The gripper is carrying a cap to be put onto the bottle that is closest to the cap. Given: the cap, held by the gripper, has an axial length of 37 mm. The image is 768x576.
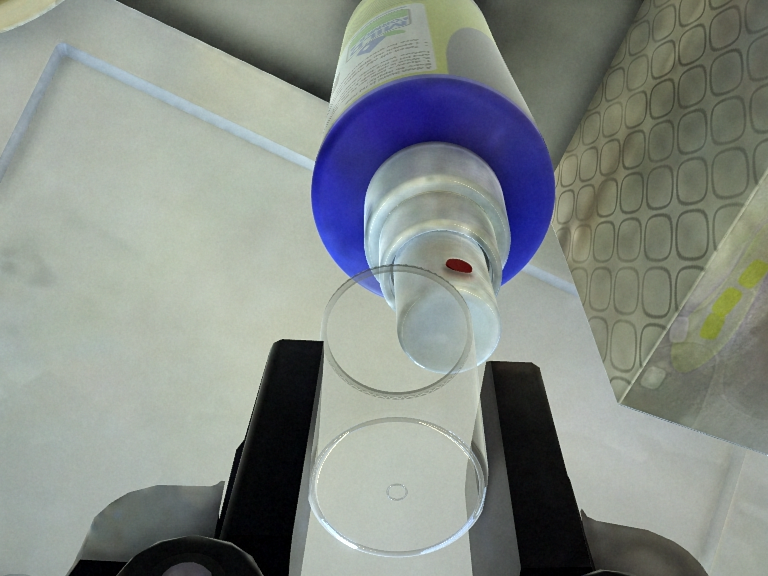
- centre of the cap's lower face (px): (396, 332)
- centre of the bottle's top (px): (449, 332)
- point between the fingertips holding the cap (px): (399, 406)
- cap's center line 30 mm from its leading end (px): (396, 454)
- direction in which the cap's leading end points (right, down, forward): [0.01, -0.44, 0.90]

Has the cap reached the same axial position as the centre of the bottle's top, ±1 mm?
yes
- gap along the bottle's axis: 1 mm
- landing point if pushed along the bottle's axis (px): (396, 329)
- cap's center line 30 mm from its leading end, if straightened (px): (398, 460)

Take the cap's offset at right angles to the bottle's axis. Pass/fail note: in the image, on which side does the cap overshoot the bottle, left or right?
Left

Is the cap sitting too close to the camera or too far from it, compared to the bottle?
Too close

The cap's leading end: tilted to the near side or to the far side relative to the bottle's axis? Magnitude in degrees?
far side, 2°

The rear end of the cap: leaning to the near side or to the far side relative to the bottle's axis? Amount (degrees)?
near side, 2°
